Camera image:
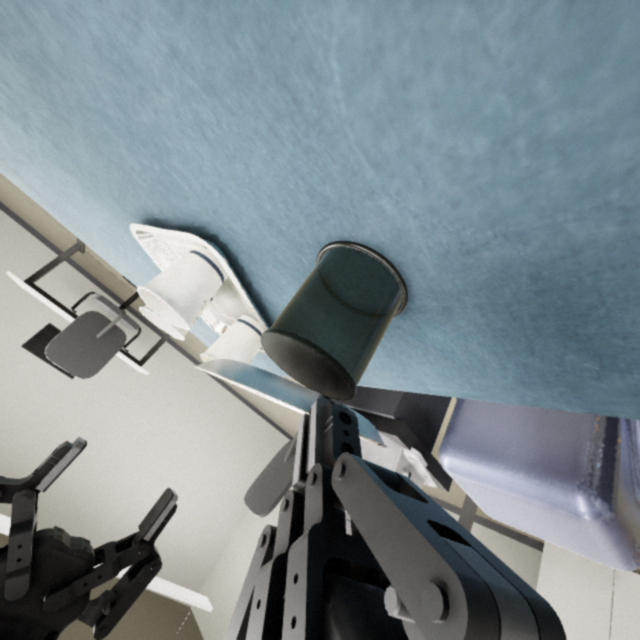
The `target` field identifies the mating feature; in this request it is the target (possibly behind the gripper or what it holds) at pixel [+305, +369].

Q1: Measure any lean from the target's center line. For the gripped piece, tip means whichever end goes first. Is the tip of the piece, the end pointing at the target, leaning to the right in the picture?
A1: No
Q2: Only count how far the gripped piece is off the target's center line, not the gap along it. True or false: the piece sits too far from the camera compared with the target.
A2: False
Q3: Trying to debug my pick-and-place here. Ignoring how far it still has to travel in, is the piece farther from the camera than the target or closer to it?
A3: Closer
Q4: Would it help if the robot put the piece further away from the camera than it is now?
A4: Yes
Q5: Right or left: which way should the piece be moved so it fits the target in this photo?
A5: left
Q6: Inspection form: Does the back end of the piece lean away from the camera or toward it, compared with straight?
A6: The back end leans 10° away from the camera.
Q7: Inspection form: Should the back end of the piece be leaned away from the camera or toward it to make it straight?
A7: The back end should be leaned 10° toward the camera.
